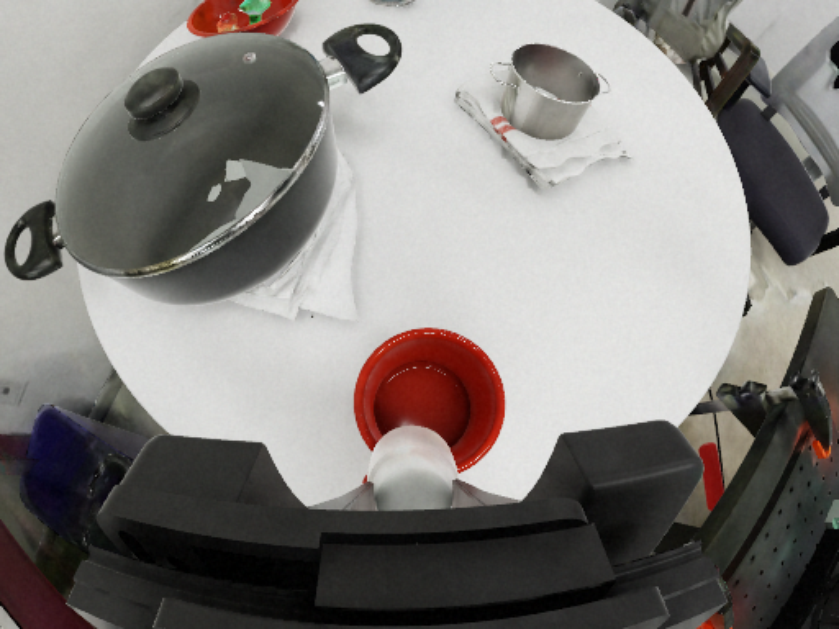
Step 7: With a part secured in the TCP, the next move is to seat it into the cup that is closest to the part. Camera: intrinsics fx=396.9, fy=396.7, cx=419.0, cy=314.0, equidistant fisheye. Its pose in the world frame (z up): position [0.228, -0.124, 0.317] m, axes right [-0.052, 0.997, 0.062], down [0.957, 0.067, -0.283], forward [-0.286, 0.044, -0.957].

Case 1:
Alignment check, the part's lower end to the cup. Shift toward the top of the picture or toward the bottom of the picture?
up
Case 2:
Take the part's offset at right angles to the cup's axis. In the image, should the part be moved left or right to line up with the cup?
Right
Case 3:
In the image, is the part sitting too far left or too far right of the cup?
Left
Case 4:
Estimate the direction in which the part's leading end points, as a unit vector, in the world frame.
[-0.21, 0.01, -0.98]
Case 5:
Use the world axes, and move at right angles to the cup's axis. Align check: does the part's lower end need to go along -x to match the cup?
yes
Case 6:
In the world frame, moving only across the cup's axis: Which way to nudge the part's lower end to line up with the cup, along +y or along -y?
+y
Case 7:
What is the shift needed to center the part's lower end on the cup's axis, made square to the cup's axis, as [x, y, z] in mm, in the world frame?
[-36.5, 10.4, 0.0]
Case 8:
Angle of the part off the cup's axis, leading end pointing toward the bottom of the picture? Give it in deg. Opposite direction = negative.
-12
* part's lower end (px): [411, 464]
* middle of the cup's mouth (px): [431, 402]
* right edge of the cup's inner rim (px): [500, 401]
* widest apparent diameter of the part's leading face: 82 px
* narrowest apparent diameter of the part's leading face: 76 px
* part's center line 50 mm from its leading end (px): [414, 498]
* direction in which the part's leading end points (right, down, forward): [-0.04, 0.08, 1.00]
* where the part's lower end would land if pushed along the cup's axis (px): [410, 462]
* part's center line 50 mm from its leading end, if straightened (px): [416, 475]
